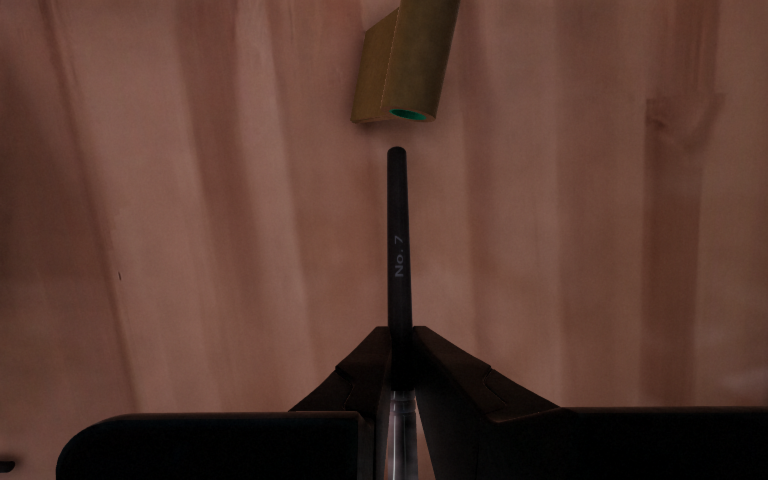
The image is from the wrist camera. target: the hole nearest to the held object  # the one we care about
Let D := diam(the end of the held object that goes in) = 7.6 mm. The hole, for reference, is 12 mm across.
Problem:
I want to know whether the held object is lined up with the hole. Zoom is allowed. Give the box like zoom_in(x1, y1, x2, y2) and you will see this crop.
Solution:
zoom_in(330, 70, 500, 240)
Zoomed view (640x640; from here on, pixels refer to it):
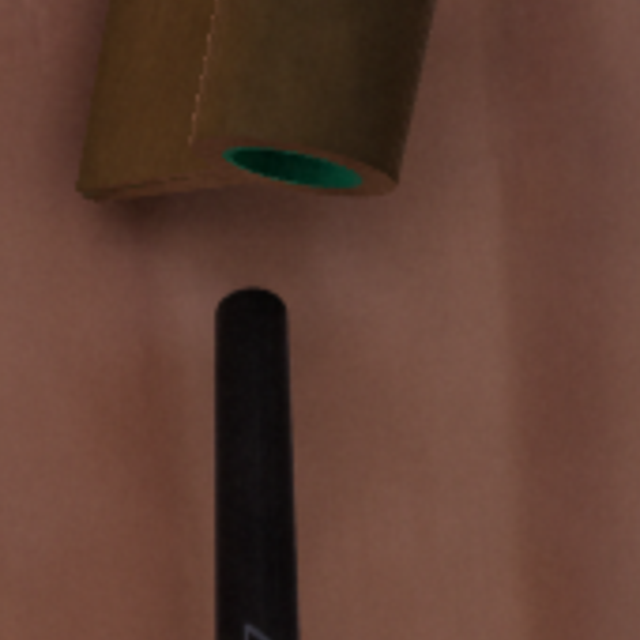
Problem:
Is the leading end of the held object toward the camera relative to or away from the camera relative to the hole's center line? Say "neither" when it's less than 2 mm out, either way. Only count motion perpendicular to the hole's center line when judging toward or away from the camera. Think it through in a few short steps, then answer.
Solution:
Leading end at (250, 296), hole at (292, 168)
Gap along the axis ≈ 12.3 mm
Pushed straight in, it lands at (276, 165)
Its miss has a component of 0.5 px away from the camera
Scale that way ≈ 2.3 px/mm
Offset = 0.5 / 2.3 = 0.2 mm
=> neither
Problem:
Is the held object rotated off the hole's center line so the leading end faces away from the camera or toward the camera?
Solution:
away
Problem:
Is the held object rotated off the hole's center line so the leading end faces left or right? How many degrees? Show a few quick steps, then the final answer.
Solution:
Leading end at (250, 296)
30 mm back along its center line: (256, 587)
If it were straight, that would be at (190, 597)
The difference has a component of 59.7 px right
At about 10.51 px/mm, that's 59.7 / 10.51 = 5.7 mm
Its rear end leans asin(5.7 / 30) = 11° that way, so its leading end points left
=> 11° left
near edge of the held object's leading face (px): (251, 275)
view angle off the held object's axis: 58°
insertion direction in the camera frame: [0.19, -0.97, -0.15]
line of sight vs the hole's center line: 78°
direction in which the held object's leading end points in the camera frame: [-0.01, -0.95, 0.30]
